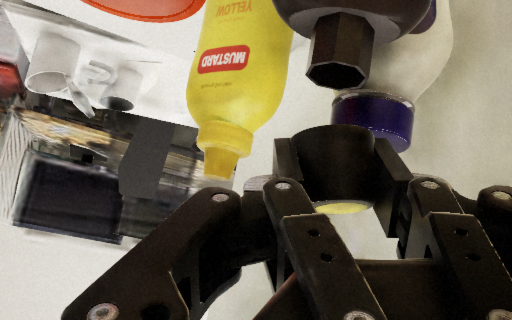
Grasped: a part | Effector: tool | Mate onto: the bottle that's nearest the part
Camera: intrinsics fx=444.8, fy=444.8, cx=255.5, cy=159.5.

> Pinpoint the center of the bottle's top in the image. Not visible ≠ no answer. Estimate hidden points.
(336, 76)
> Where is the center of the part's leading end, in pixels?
(330, 140)
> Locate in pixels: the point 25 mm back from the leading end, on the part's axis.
(335, 204)
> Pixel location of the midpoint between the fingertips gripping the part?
(327, 161)
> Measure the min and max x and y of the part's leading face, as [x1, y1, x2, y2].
[289, 123, 374, 153]
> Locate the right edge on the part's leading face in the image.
(373, 138)
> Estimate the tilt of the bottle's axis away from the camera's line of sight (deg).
63°
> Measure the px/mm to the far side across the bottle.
1.1
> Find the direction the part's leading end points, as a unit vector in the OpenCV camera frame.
[-0.01, -0.95, 0.31]
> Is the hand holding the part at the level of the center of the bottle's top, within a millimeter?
no
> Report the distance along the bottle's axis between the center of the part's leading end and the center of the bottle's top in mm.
30.9 mm
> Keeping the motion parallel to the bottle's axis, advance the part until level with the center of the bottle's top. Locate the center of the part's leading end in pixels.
(341, 67)
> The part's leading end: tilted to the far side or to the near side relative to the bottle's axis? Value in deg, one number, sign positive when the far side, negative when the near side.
1
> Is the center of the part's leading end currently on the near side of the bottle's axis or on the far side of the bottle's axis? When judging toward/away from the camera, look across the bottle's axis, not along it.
near side
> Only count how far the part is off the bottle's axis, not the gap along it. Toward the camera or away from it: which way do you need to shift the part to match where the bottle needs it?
Away
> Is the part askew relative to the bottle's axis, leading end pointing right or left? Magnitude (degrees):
left, 11°
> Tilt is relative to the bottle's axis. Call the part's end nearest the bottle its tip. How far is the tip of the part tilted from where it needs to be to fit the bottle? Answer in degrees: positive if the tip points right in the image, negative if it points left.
-11°
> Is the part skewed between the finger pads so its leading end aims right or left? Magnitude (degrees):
0°
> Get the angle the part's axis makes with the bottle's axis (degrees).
11°
